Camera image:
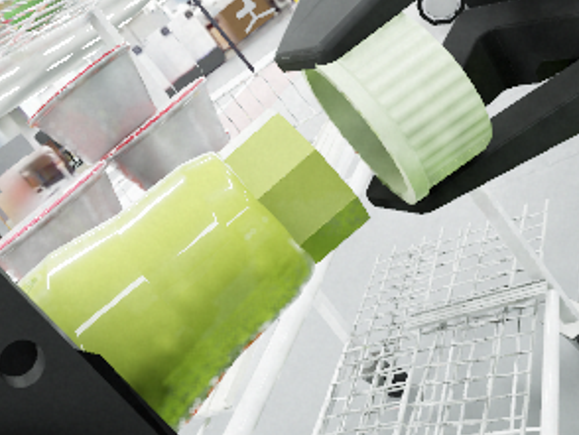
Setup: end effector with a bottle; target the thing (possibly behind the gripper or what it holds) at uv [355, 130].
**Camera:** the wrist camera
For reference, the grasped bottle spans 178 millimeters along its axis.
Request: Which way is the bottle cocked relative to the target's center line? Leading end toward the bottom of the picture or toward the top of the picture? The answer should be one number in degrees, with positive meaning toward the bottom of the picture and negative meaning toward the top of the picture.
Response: -4
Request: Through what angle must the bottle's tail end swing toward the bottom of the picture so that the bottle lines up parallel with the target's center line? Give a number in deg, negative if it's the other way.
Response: -4
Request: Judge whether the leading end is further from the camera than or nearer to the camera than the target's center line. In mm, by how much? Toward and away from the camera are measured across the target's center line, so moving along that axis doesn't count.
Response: further, 1.2 mm
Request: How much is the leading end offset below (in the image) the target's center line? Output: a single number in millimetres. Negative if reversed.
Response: +0.4
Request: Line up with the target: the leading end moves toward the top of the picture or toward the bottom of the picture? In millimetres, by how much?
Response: up, 0.4 mm
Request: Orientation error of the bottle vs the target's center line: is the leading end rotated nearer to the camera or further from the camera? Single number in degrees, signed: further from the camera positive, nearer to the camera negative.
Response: 0
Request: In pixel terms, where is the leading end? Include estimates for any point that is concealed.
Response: (318, 161)
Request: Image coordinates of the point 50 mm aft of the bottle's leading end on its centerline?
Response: (114, 339)
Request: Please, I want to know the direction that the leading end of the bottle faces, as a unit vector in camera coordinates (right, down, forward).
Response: [0.74, -0.67, -0.10]
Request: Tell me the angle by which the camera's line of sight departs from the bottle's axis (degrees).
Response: 85°
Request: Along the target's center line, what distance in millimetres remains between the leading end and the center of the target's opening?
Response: 8.2 mm
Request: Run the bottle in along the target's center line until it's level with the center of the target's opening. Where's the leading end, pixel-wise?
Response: (355, 133)
